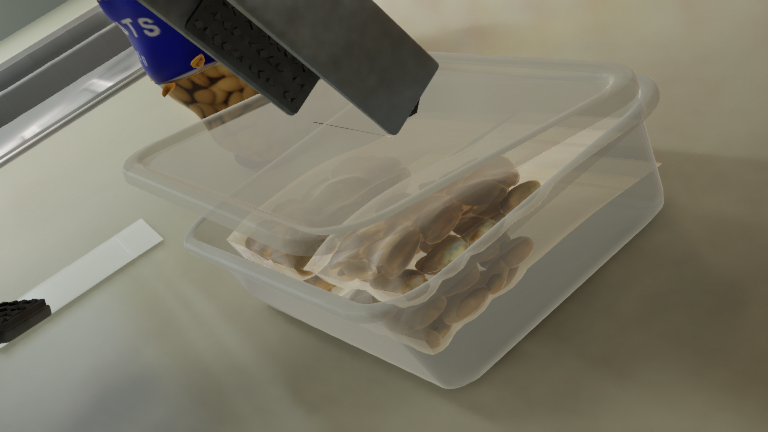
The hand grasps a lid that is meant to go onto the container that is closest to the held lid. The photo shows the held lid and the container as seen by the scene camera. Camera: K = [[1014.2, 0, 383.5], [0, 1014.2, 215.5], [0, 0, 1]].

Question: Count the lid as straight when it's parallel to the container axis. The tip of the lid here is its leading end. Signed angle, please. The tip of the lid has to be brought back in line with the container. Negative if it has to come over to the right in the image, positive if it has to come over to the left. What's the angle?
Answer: -11°
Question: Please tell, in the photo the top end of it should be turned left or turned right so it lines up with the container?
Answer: left
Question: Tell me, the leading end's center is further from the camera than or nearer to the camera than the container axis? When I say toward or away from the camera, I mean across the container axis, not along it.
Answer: further
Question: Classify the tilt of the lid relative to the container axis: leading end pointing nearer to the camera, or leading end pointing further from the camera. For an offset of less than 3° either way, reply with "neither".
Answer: neither
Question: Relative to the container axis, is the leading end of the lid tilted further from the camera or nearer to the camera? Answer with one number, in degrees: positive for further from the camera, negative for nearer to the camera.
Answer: 0
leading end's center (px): (351, 133)
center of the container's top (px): (386, 168)
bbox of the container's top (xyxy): [165, 69, 690, 331]
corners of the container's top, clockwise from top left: (165, 239), (388, 75), (690, 69), (383, 331)
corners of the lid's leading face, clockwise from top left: (108, 174), (364, 56), (675, 78), (328, 272)
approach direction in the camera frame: [0.47, 0.80, 0.37]
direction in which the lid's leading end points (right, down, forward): [0.29, 0.88, 0.36]
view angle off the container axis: 71°
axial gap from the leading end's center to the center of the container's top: 16 mm
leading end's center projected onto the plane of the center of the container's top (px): (374, 172)
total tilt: 11°
